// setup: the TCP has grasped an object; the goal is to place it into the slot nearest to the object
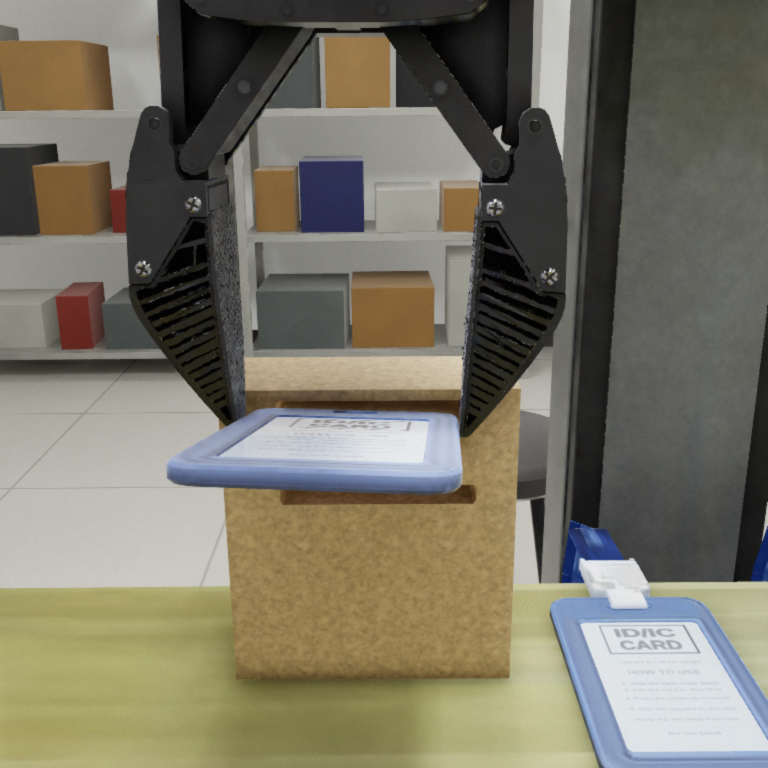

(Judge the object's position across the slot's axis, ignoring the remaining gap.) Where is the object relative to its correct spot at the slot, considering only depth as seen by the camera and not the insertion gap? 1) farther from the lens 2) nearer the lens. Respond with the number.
1
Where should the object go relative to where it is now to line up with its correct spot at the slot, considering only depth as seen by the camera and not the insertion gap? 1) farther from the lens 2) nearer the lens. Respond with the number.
2
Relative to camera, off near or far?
Far
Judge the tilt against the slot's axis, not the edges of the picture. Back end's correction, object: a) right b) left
a
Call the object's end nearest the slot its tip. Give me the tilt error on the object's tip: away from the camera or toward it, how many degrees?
Away from the camera, 12.0°
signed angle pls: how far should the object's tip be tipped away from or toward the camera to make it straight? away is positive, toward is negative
-12.0°
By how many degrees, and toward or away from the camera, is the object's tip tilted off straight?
12.0 degrees, away from the camera.
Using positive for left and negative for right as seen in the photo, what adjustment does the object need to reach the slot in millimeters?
-6.7 mm
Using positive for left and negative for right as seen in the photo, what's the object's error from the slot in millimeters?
+6.7 mm
